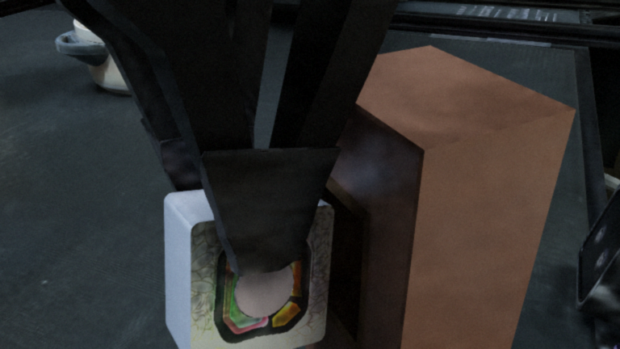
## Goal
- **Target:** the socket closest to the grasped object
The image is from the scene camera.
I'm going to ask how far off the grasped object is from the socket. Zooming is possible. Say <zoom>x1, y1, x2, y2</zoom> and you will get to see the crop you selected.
<zoom>120, 40, 410, 330</zoom>
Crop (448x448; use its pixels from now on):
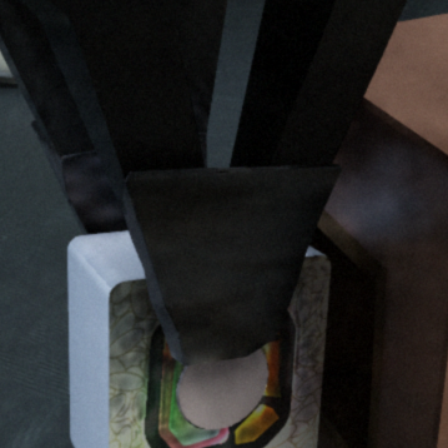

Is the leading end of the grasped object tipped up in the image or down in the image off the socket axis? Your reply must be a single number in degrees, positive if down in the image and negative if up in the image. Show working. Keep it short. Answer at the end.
Leading end at (292, 336)
30 mm back along its center line: (130, 367)
If it were straight, that would be at (129, 391)
The difference has a component of 22.1 px up in the image
At about 6.21 px/mm, that's 22.1 / 6.21 = 3.6 mm
Its rear end leans asin(3.6 / 30) = 7° that way, so its leading end points down in the image
So: +7

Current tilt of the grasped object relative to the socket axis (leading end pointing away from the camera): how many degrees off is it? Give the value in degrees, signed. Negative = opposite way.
+8

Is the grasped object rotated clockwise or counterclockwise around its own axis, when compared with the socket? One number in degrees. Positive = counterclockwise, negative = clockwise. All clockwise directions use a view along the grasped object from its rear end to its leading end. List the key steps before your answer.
Across its leading end, its midline runs from (285, 432) to (298, 234)
Matched to the socket, that would run from (276, 420) to (309, 243)
So it's rolled about 11° counterclockwise
So: +11

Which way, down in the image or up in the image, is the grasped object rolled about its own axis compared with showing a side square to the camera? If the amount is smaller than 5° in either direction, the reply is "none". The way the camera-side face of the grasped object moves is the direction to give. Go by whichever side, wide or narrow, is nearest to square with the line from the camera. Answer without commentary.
down

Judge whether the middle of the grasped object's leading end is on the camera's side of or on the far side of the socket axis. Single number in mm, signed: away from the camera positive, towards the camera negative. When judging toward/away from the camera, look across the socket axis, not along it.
+1.9

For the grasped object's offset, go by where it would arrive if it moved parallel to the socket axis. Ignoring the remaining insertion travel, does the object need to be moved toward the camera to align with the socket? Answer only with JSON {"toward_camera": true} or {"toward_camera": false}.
{"toward_camera": true}

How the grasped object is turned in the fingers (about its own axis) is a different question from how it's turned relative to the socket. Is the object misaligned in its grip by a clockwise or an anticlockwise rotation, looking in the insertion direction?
Clockwise

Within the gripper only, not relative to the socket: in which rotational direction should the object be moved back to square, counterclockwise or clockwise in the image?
Counterclockwise

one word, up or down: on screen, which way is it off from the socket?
up

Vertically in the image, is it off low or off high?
High
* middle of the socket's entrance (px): (335, 342)
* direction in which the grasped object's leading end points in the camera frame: [0.87, -0.09, 0.49]
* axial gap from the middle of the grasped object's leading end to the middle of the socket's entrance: 6.8 mm
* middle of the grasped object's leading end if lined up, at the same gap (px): (301, 353)
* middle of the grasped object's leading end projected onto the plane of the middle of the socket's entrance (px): (325, 325)
